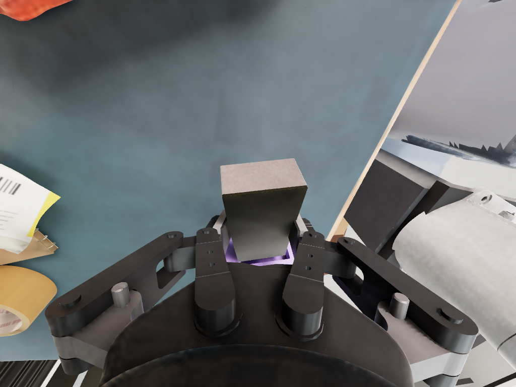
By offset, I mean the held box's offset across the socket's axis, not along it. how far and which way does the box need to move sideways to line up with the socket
3.5 mm right

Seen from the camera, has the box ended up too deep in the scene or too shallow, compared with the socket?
Too deep

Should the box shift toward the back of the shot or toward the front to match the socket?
Toward the front

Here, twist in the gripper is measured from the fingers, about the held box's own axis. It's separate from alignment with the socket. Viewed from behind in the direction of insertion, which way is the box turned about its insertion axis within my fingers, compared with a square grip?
Anticlockwise
